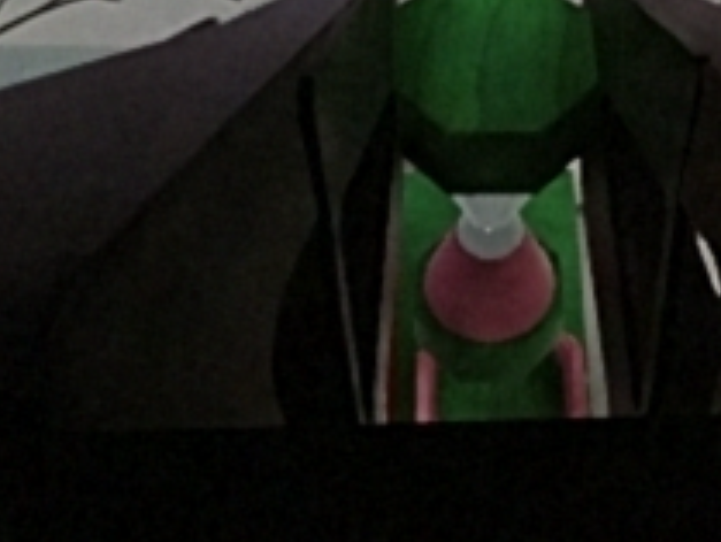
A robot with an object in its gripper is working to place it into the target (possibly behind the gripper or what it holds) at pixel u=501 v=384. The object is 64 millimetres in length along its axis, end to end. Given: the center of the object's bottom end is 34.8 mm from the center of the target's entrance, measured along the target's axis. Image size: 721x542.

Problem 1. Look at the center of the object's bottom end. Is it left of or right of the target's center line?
Left

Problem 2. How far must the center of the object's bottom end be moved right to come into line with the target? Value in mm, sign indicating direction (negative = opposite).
3

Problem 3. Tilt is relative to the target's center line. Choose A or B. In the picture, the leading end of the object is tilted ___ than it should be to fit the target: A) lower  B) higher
A

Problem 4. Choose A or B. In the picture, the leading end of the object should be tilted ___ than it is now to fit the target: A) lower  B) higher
B

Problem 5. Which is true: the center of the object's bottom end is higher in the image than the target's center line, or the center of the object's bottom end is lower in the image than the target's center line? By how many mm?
Higher, 2 mm

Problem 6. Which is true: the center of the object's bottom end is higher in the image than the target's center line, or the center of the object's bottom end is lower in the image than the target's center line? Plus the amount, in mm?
Higher, 2 mm

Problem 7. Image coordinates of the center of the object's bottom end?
(489, 317)

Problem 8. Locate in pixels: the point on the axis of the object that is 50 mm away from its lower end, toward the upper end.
(491, 126)

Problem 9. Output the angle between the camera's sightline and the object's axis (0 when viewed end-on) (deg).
25.2°

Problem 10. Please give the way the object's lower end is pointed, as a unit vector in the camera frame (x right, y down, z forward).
[-0.10, 0.55, 0.83]

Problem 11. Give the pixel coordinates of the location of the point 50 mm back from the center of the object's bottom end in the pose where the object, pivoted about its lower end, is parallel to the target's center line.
(497, 182)

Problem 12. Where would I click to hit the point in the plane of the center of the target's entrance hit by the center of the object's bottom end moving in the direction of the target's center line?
(486, 371)

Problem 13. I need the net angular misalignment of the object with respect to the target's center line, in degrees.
8.3°
